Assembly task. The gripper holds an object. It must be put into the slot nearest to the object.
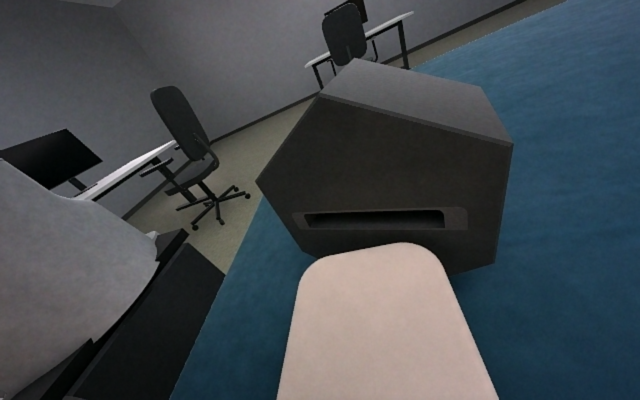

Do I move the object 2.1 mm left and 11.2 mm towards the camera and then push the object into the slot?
Not yet. Tilt the object's back end 13 degrees left and 8 degrees away from the camera, pivoting on its leading end. Turn it 2 degrees clockwise, as seen from its back end. Then make that move, and guide it straight in.
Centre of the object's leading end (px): (362, 252)
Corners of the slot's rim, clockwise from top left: (301, 213), (443, 208), (445, 228), (310, 227)
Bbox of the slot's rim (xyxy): [301, 208, 445, 228]
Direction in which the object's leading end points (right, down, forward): [0.10, -0.60, 0.79]
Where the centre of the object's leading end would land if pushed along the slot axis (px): (365, 238)
